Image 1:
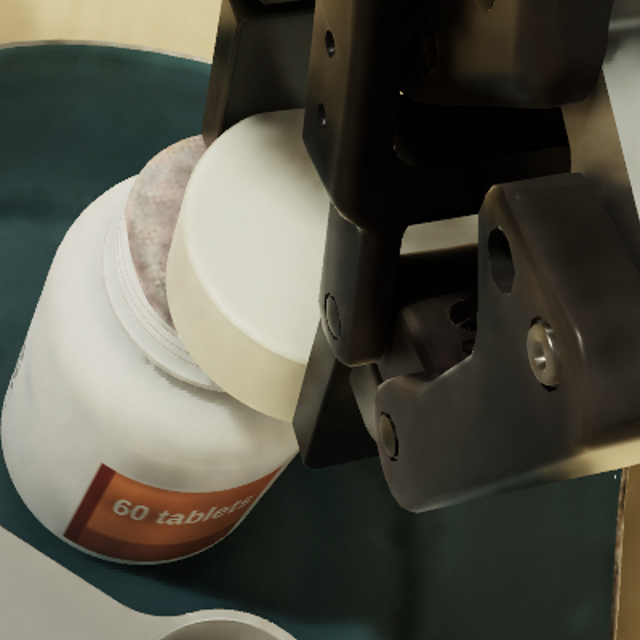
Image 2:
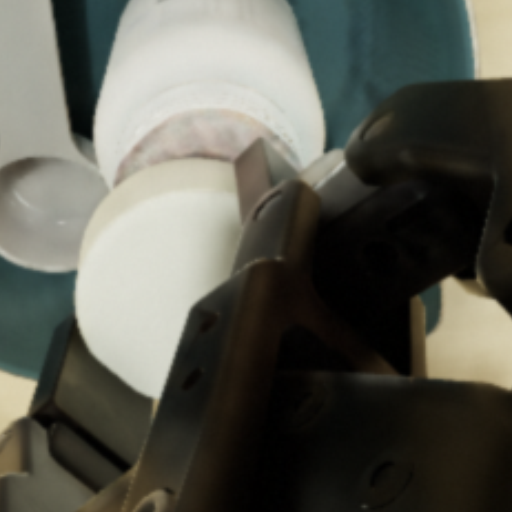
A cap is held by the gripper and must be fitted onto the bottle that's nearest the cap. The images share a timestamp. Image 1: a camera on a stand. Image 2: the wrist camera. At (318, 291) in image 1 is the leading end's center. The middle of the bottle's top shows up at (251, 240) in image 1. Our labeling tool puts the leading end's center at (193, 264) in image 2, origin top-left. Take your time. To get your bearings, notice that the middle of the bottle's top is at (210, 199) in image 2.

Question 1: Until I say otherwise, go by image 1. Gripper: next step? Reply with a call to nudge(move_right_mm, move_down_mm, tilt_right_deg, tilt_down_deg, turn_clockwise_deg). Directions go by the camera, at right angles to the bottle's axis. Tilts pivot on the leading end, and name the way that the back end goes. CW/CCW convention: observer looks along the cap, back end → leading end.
nudge(-9.3, -8.8, 5, 6, 0)
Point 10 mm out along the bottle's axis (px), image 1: (268, 209)
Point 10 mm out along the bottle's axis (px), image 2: (210, 225)
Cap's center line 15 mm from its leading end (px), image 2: (196, 299)
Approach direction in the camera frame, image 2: [-0.03, -0.52, 0.85]
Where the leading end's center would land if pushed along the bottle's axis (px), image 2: (193, 253)
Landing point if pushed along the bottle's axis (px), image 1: (311, 302)
